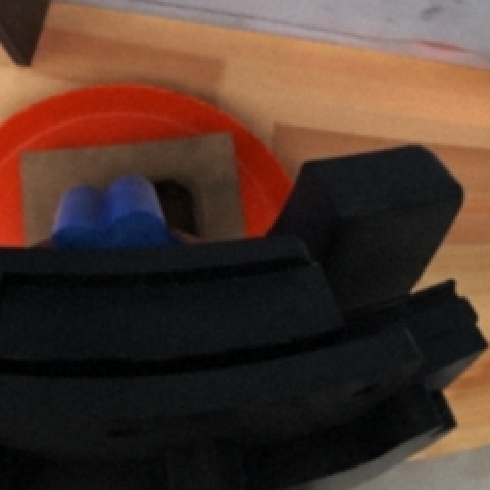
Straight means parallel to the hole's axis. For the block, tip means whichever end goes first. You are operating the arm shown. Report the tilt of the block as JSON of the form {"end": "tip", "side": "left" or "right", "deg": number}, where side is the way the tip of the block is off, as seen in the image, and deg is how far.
{"end": "tip", "side": "left", "deg": 6}
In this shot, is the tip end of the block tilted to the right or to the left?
It's tilted to the left.
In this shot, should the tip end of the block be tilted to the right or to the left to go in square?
It should be tilted to the right.
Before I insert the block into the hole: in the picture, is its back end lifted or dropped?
Dropped
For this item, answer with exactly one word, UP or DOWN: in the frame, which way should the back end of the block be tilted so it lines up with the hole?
UP
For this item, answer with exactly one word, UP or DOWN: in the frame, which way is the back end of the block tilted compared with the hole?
DOWN
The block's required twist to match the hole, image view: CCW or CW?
CW
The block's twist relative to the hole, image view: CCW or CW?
CCW
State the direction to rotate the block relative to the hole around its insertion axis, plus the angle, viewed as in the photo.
clockwise, 7°
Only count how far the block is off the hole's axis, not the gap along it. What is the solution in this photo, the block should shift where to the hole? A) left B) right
B
